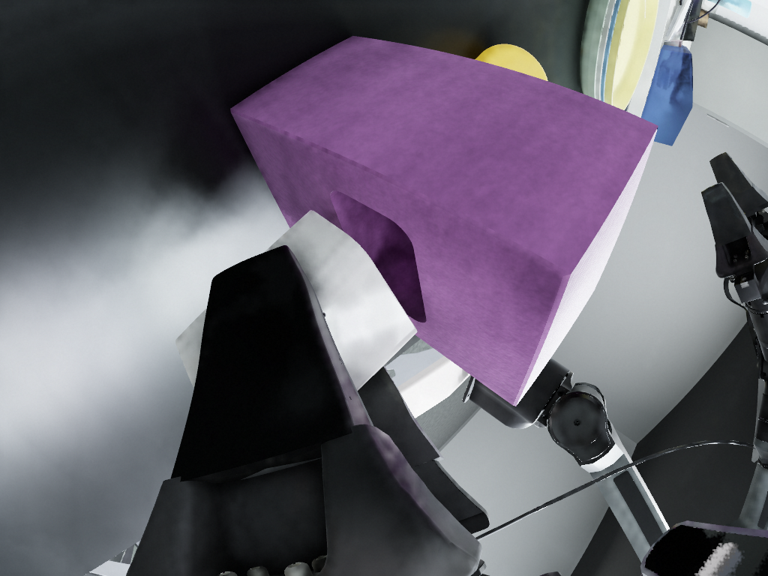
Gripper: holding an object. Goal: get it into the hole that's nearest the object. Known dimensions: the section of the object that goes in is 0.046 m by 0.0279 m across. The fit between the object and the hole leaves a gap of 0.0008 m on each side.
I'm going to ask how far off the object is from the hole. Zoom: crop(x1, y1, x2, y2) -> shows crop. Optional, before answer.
crop(230, 100, 460, 330)
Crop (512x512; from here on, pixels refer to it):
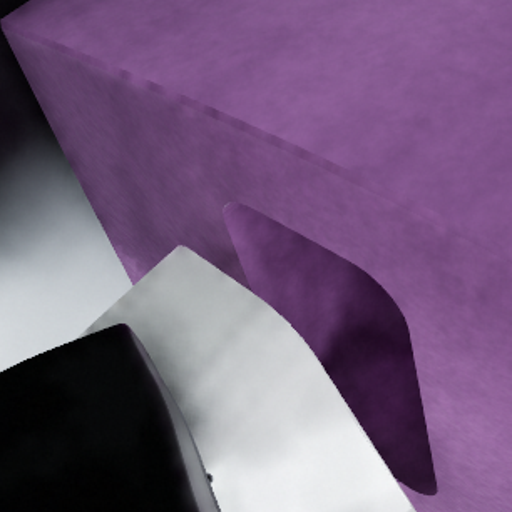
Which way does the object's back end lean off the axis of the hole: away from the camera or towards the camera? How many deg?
9° away
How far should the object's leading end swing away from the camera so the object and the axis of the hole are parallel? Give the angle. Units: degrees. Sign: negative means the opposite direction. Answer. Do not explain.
9
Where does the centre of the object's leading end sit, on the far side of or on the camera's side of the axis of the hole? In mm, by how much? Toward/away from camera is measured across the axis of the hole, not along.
0.5 mm to the far side
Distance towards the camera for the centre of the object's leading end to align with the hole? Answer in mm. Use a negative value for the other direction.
0.5
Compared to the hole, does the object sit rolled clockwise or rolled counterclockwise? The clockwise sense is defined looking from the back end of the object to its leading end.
counterclockwise
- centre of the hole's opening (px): (337, 363)
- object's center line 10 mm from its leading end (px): (247, 443)
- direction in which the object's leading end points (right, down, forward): [0.71, -0.69, 0.16]
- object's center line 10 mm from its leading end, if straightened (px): (249, 443)
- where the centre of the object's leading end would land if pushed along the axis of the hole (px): (333, 361)
